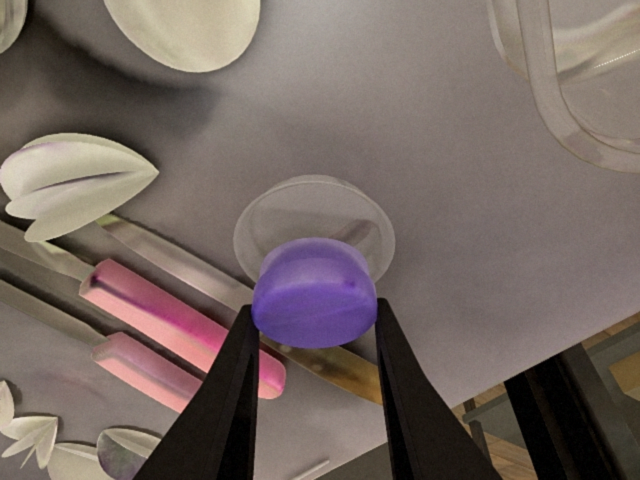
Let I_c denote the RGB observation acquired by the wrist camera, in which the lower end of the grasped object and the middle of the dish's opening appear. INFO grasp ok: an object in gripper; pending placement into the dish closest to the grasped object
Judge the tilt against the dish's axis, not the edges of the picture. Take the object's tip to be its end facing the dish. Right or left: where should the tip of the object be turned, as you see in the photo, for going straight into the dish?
right
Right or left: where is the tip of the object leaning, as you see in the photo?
left
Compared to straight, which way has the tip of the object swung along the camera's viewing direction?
Toward the camera
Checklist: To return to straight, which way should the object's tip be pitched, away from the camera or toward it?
The tip should be pitched 7° away from the camera.
